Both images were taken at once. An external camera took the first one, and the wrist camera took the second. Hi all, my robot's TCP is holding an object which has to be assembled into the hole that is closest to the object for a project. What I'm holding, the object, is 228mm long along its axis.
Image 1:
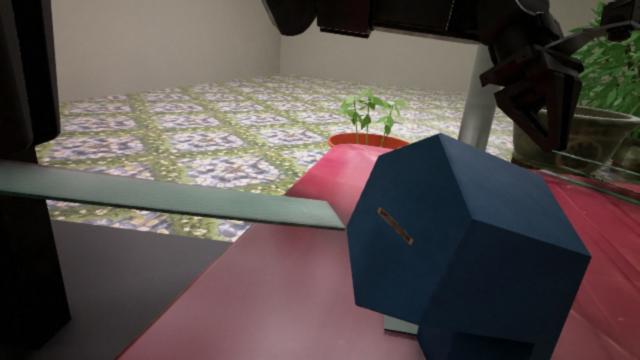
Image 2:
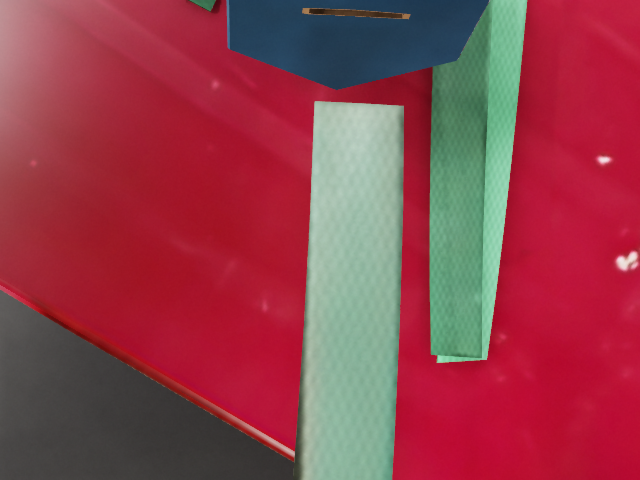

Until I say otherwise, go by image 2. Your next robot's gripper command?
Tilt the object's rear end 6° right and 8° to the near side, pivoting on its leading end. Shift the object 1.7 mm to the near side. Then guide it straight in.
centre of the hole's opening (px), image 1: (393, 224)
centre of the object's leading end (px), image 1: (337, 215)
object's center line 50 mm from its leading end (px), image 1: (122, 186)
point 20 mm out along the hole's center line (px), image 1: (329, 206)
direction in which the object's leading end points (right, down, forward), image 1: [0.95, 0.15, 0.26]
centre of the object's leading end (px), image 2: (359, 101)
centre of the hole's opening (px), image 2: (356, 13)
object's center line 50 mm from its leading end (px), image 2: (339, 390)
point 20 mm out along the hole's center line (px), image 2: (361, 110)
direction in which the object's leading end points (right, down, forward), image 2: [0.08, -0.98, 0.17]
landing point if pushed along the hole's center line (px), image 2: (356, 19)
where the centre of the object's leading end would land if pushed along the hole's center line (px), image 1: (391, 229)
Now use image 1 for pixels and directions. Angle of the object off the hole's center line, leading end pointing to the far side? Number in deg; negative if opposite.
-7
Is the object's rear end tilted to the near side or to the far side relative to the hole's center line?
far side
